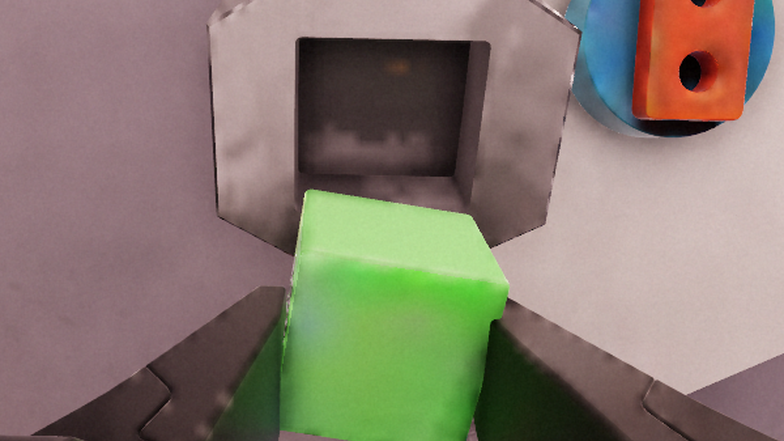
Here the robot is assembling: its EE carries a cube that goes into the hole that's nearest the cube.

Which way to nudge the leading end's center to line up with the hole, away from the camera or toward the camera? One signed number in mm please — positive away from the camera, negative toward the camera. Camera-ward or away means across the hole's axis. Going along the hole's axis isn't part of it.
-21.8
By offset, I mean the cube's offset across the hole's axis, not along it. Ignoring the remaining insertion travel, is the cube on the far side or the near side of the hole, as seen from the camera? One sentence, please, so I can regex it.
It is on the far side.
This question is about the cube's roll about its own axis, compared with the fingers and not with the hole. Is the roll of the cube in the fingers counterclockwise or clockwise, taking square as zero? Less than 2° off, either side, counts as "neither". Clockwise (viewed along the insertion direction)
Clockwise
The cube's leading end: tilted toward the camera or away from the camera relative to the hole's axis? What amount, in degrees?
Away, 8°
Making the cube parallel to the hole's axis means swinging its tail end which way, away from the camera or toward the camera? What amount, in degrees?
Away, 8°
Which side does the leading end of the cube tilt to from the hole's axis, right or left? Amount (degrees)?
Left, 1°
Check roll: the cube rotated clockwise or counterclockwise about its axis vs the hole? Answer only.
Clockwise
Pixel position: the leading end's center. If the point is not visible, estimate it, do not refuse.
(373, 277)
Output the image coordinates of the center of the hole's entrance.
(386, 131)
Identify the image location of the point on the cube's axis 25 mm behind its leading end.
(384, 353)
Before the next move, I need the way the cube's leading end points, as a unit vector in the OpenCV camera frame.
[0.02, -0.36, 0.93]
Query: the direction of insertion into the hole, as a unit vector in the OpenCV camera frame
[0.02, -0.48, 0.87]
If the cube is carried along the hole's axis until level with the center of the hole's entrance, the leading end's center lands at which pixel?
(371, 252)
